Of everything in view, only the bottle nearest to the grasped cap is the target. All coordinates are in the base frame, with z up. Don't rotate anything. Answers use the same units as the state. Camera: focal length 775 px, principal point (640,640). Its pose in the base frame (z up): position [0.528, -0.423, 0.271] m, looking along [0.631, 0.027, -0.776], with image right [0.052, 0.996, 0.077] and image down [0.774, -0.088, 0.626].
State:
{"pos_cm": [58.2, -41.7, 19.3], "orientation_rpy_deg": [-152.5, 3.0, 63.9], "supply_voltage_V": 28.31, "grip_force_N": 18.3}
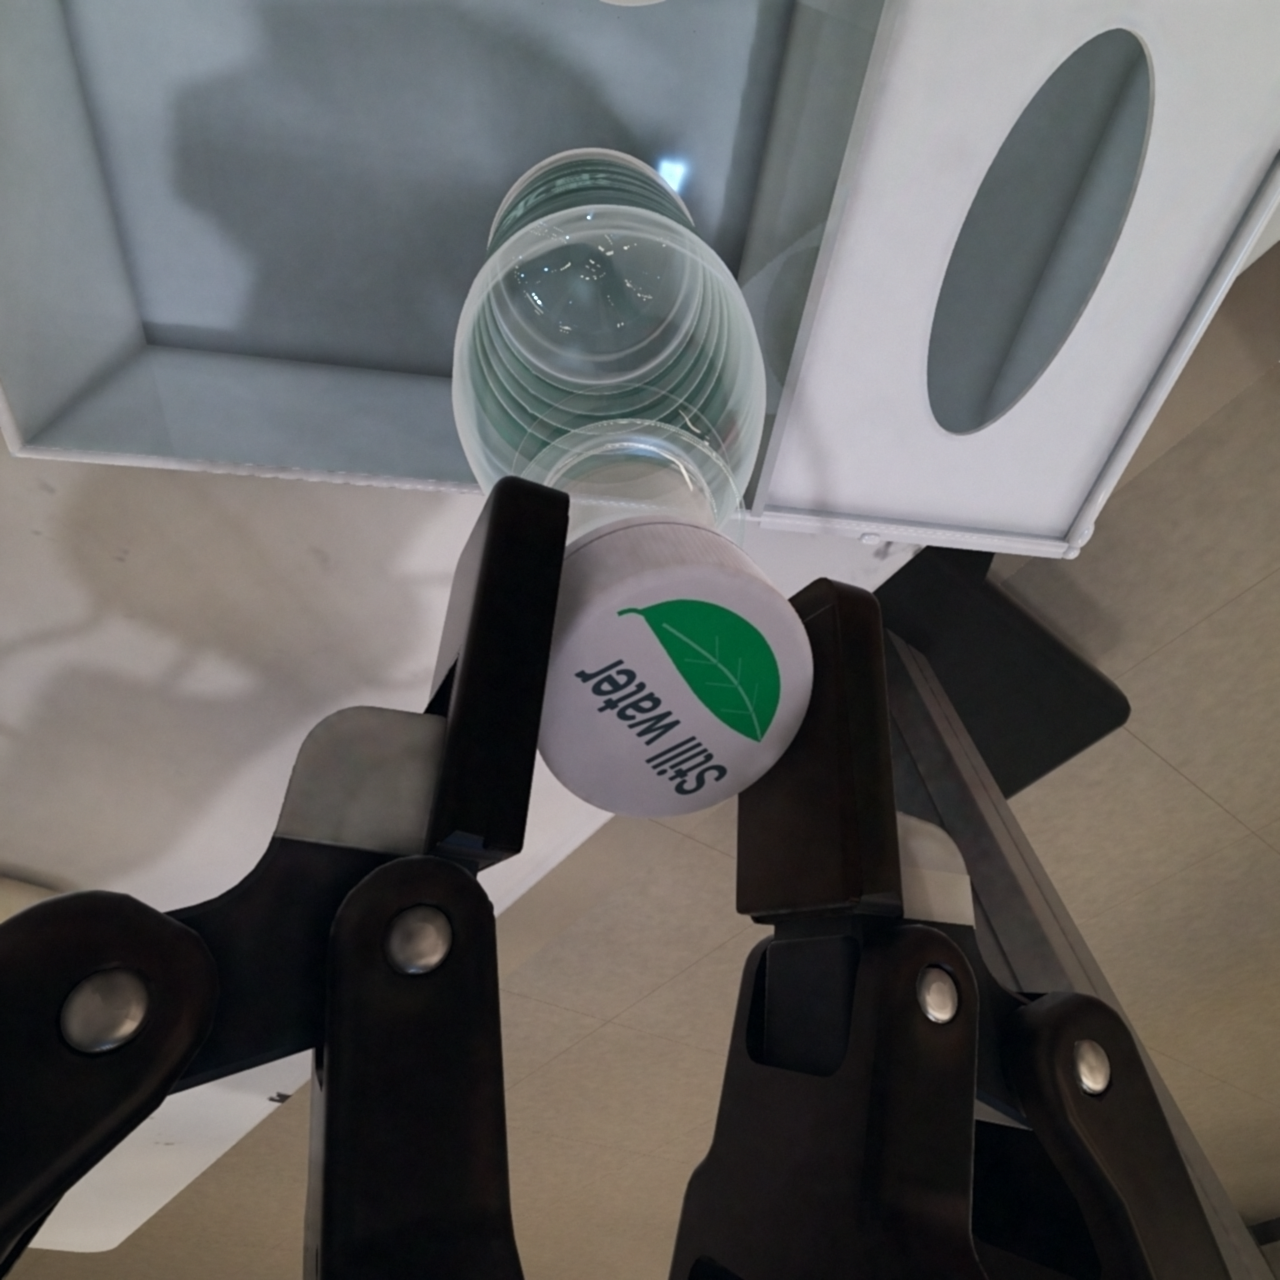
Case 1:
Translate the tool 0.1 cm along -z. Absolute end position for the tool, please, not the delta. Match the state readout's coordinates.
[58.2, -41.7, 19.2]
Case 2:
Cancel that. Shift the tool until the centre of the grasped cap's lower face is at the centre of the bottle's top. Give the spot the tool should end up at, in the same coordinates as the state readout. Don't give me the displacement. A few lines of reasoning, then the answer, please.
Now at [58.2, -41.7, 19.3]
Move by [-0.2, -0.1, -0.7]
x: 58.2 - 0.2 = 58.0
y: -41.7 - 0.1 = -41.8
z: 19.3 - 0.7 = 18.6
Answer: [58.0, -41.8, 18.6]
